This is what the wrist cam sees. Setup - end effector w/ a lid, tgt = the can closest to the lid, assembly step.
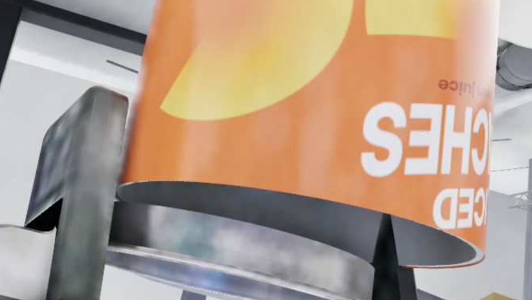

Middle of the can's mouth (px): (285, 227)
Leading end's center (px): (218, 242)
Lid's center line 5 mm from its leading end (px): (213, 267)
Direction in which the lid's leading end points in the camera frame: [0.21, -0.93, 0.29]
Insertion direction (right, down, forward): [0.20, -0.94, 0.28]
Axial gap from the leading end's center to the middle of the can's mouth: 3.2 mm
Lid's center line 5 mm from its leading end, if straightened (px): (213, 267)
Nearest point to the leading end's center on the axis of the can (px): (282, 245)
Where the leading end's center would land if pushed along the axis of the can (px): (221, 226)
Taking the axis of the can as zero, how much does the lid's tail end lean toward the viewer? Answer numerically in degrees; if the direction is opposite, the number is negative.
1
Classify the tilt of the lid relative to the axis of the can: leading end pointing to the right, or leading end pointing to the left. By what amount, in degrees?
1 degree right
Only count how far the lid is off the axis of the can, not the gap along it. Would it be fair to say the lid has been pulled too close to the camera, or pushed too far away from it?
pushed
